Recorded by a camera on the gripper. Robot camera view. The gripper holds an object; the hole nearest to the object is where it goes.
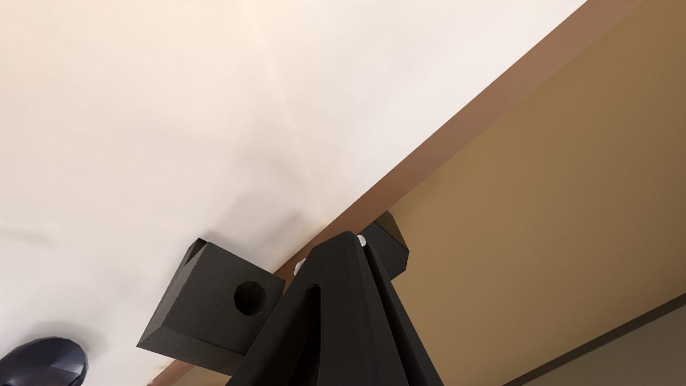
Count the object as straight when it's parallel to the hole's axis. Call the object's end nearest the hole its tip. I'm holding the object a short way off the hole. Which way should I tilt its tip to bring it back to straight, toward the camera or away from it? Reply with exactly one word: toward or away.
toward
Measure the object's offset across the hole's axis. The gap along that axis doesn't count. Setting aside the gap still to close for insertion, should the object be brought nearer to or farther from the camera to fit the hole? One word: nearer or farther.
nearer
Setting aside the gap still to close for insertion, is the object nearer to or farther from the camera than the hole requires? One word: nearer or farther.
farther
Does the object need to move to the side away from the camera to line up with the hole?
No
